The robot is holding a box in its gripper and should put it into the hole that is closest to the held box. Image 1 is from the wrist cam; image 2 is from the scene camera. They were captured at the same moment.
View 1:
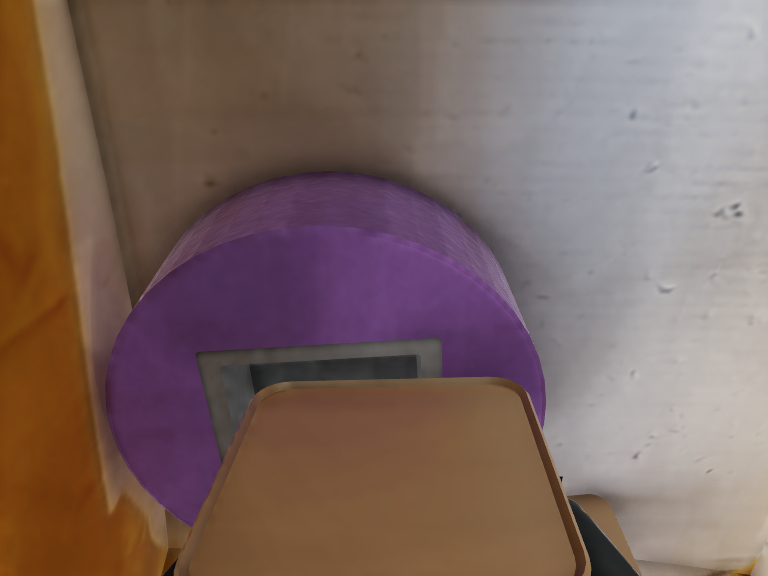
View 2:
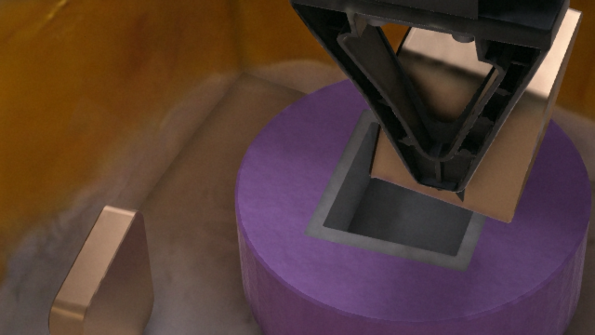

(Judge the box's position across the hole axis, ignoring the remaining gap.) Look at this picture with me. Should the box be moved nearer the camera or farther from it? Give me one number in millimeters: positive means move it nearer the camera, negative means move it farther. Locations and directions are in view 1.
-19.7 mm
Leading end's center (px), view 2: (459, 155)
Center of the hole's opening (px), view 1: (328, 427)
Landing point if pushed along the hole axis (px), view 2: (455, 236)
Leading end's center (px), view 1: (393, 472)
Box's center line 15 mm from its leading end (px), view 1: (391, 531)
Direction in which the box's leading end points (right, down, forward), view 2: [-0.12, 0.70, 0.71]
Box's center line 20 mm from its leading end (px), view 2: (473, 103)
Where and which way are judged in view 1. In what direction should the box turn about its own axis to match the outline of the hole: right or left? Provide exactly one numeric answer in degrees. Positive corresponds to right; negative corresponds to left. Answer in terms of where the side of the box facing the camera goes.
-0.5
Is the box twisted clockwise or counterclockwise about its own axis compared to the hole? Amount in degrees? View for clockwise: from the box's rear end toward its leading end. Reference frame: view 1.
0.5 deg clockwise
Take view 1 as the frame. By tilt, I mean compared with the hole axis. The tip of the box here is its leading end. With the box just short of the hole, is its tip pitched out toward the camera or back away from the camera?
Back away from the camera
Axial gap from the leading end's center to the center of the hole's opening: 33.5 mm
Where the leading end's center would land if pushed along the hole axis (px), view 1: (388, 364)
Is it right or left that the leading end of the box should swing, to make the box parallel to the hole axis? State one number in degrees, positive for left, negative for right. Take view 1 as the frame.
3.6
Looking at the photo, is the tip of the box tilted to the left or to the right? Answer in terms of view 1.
To the right.
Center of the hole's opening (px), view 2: (411, 186)
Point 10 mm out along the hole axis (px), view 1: (326, 456)
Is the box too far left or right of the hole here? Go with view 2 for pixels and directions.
right
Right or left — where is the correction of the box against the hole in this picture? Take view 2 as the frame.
Left
